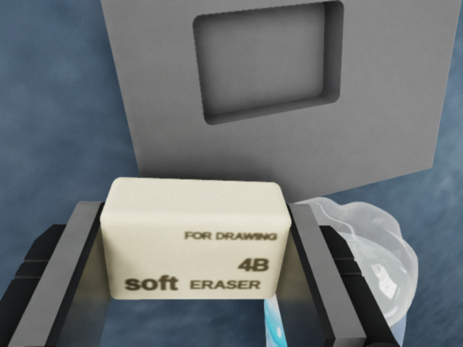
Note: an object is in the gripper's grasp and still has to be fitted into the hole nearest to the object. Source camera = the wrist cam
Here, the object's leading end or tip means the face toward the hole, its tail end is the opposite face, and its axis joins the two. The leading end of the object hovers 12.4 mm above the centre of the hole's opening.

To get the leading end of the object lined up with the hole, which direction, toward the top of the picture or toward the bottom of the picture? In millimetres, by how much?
36.1 mm up
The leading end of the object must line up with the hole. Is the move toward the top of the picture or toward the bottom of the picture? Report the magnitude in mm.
36.1 mm up
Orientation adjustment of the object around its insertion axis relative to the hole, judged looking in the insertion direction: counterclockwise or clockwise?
counterclockwise
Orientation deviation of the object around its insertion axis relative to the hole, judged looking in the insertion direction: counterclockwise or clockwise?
clockwise
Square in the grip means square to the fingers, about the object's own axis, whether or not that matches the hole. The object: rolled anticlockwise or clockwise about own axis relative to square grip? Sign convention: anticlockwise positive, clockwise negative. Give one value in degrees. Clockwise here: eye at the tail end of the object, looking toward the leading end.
-1
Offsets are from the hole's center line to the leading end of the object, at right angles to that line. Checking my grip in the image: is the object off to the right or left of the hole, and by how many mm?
Left, 25.4 mm
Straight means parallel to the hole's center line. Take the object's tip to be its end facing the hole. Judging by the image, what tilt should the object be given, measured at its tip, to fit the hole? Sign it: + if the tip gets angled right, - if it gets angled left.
-13°
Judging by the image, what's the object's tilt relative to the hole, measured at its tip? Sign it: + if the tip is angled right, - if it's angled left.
13°
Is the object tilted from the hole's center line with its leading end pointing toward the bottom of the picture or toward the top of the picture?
up
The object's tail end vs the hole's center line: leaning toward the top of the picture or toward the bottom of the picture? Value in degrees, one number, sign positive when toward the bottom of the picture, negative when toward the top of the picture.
+7
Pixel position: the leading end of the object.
(196, 218)
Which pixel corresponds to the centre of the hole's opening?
(274, 63)
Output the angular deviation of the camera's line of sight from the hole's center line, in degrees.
26
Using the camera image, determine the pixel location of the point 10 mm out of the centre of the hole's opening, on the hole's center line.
(291, 69)
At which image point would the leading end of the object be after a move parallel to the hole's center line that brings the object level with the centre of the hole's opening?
(187, 196)
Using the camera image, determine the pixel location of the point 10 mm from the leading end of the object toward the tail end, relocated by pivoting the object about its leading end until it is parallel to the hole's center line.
(206, 240)
